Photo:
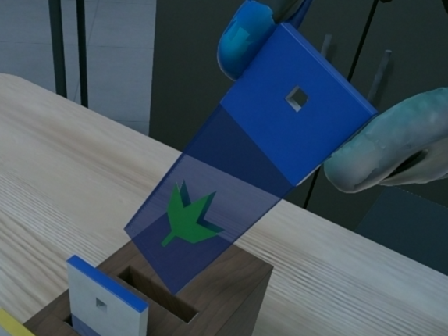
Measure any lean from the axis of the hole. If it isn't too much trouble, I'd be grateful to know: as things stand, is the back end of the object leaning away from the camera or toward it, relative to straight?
Toward

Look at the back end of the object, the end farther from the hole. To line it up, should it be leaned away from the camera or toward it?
Away

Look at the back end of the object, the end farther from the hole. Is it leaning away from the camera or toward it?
Toward it

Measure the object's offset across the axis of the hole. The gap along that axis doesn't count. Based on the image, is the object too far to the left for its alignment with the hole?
Yes

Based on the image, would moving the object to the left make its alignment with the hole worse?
Yes

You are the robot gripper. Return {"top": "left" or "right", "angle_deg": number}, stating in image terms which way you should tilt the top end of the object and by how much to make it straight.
{"top": "left", "angle_deg": 25}

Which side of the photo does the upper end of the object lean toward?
The right.

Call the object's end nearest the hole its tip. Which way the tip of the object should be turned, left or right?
It should be turned to the right.

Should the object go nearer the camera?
Yes

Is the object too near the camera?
No

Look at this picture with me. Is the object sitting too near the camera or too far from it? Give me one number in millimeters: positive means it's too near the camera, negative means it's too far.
-1.4 mm

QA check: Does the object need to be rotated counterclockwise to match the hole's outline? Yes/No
Yes
